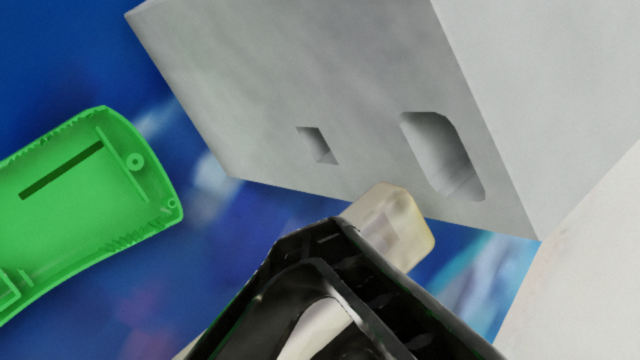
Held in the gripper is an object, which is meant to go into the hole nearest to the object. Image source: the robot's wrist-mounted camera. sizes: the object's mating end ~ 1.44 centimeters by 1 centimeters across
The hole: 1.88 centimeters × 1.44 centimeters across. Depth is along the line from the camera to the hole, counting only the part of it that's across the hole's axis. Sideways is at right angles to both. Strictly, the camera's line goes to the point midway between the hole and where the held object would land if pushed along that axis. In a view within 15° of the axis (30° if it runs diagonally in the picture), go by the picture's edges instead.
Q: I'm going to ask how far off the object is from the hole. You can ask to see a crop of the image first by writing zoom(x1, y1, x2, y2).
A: zoom(310, 40, 540, 270)
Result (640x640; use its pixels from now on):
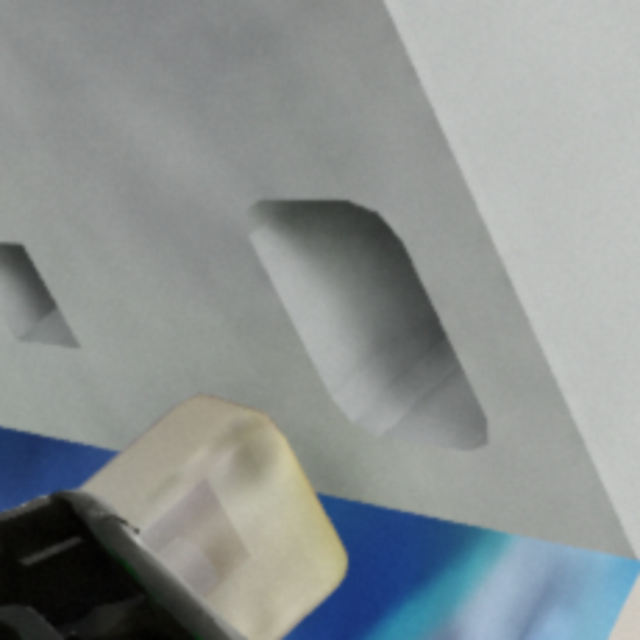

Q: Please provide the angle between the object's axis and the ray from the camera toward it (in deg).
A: 69 degrees

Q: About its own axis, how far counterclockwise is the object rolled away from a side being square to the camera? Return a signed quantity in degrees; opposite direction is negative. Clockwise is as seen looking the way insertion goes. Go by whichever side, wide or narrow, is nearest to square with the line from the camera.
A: -34

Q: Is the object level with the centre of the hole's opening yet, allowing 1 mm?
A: no

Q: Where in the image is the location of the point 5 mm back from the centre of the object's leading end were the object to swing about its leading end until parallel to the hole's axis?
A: [229, 519]

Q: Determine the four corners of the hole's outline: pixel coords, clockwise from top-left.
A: [229, 199], [382, 200], [505, 457], [348, 431]

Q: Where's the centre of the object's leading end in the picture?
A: [281, 472]

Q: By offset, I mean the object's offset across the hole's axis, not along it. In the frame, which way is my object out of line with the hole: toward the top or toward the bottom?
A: bottom

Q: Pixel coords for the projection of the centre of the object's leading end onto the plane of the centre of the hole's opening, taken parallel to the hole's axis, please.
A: [351, 407]

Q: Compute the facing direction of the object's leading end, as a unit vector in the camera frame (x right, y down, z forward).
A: [0.73, -0.61, 0.29]

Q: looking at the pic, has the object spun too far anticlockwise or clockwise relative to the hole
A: clockwise

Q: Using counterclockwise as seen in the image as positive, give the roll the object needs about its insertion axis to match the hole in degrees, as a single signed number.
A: 3

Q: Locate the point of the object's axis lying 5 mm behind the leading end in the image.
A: [227, 520]

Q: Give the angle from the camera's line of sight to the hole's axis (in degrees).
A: 59 degrees

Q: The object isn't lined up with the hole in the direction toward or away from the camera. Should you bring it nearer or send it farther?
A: Nearer

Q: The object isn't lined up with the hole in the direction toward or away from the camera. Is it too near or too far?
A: Too far

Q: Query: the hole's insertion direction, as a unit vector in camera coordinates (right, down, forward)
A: [0.71, -0.59, 0.38]

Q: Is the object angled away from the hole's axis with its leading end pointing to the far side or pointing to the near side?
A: near side

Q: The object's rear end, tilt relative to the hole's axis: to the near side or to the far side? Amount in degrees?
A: far side, 5 degrees

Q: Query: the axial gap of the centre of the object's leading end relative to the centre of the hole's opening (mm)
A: 7.1 mm

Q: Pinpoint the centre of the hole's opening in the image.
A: [364, 325]

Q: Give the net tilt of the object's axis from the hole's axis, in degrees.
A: 5 degrees
